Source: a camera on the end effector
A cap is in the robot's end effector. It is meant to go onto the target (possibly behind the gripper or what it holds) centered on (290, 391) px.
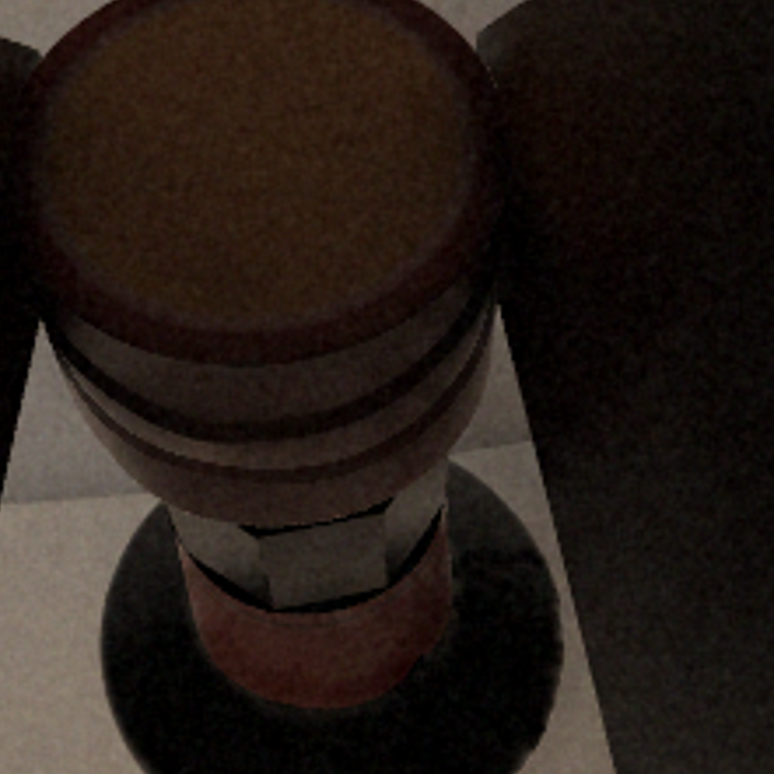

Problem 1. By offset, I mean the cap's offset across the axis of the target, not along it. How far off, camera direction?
3 mm too close to the camera.

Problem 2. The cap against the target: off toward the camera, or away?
toward the camera

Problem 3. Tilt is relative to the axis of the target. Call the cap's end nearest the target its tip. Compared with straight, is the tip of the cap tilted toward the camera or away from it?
The tip is tilted 3° toward the camera.

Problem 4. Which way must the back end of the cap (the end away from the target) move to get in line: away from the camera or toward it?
Toward it

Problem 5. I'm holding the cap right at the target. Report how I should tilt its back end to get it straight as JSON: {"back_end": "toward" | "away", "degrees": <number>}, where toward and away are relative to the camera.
{"back_end": "toward", "degrees": 3}
